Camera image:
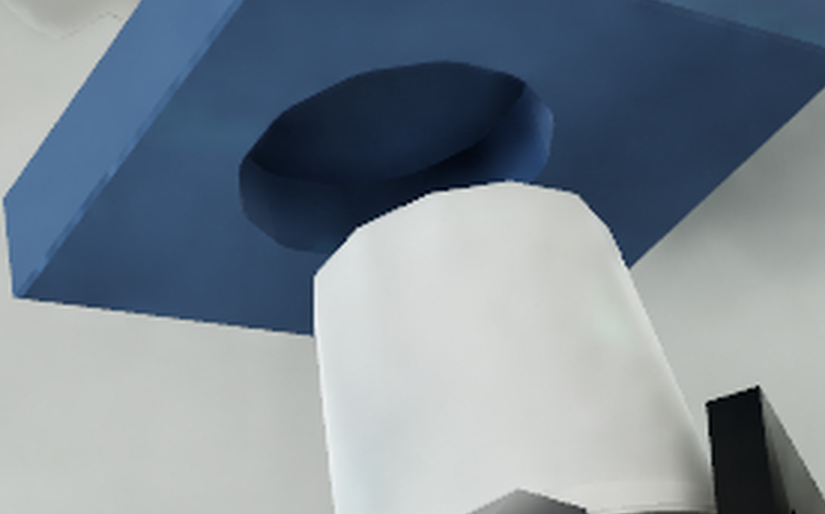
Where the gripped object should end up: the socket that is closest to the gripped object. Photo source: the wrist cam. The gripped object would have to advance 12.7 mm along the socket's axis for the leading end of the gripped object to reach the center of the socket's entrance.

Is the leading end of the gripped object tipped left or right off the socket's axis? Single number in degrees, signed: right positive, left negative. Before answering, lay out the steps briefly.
Leading end at (459, 268)
20 mm back along its center line: (499, 412)
If it were straight, that would be at (499, 412)
The difference has a component of 0.1 px left
At about 8.68 px/mm, that's 0.1 / 8.68 = 0.0 mm
Its rear end leans asin(0.0 / 20) = 0° that way
Answer: 0

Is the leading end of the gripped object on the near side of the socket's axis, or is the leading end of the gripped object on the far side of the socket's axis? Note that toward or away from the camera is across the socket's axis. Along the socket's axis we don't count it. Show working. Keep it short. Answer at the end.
Leading end at (459, 268), socket at (397, 165)
Gap along the axis ≈ 12.7 mm
Pushed straight in, it lands at (436, 183)
Its miss has a component of 27.9 px to the far side
Scale that way ≈ 4.49 px/mm
Offset = 27.9 / 4.49 = 6.2 mm
Answer: far side

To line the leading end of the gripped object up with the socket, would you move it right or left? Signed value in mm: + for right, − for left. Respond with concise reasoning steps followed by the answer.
Leading end at (459, 268), socket at (397, 165)
Gap along the axis ≈ 12.7 mm
Pushed straight in, it lands at (436, 183)
Its miss has a component of 32.7 px right
Scale that way ≈ 8.05 px/mm
Offset = 32.7 / 8.05 = 4.1 mm
Answer: -4.1

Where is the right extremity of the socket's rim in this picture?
(554, 123)

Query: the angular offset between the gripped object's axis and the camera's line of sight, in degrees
59

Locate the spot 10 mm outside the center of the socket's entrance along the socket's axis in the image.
(415, 232)
